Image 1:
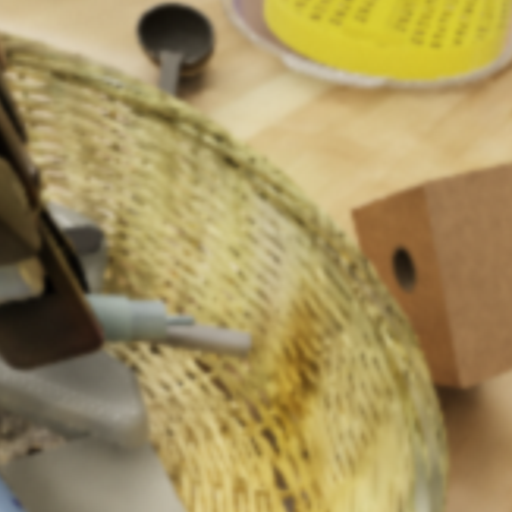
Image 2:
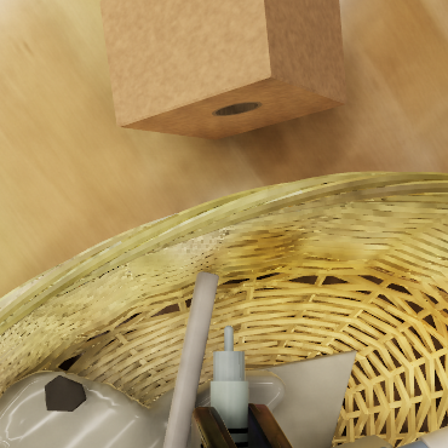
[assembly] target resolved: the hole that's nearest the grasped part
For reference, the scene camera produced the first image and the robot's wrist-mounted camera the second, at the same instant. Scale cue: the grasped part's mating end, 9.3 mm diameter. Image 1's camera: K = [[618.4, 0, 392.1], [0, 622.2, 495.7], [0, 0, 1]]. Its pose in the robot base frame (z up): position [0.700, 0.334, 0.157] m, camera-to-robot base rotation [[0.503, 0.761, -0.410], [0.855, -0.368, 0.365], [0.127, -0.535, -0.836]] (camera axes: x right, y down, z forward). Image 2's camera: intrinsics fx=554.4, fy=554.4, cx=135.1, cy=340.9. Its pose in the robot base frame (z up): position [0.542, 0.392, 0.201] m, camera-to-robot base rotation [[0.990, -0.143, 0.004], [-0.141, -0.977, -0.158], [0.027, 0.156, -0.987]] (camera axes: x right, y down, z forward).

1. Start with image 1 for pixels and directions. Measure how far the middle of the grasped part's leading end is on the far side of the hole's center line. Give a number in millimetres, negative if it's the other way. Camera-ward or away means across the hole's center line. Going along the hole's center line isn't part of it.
9.5
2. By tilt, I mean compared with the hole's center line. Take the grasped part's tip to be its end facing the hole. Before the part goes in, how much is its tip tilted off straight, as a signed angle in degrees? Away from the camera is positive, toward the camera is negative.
+3°
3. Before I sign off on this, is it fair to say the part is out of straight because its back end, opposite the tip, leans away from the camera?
No
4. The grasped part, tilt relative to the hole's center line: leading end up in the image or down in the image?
Down
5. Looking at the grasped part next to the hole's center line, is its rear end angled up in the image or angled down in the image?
Up
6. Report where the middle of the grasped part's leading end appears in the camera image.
(195, 320)
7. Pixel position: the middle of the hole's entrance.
(403, 269)
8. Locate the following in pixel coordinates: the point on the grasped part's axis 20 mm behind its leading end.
(113, 319)
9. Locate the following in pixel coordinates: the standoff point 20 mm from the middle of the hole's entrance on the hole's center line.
(342, 286)
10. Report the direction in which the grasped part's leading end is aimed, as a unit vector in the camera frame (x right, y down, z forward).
[0.87, -0.12, 0.48]
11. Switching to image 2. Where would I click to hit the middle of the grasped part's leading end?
(228, 325)
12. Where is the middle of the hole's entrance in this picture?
(236, 109)
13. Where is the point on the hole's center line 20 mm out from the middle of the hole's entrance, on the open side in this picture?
(244, 184)
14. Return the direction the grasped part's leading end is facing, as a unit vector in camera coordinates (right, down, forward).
[0.00, -1.00, 0.08]
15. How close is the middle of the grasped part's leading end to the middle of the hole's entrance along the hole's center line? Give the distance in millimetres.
59.6 mm
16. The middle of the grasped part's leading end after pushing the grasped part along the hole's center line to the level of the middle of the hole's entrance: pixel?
(204, 118)
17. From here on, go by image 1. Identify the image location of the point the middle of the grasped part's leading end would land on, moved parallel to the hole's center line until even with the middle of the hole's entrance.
(387, 267)
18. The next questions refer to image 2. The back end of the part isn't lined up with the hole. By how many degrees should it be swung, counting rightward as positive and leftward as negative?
+6°
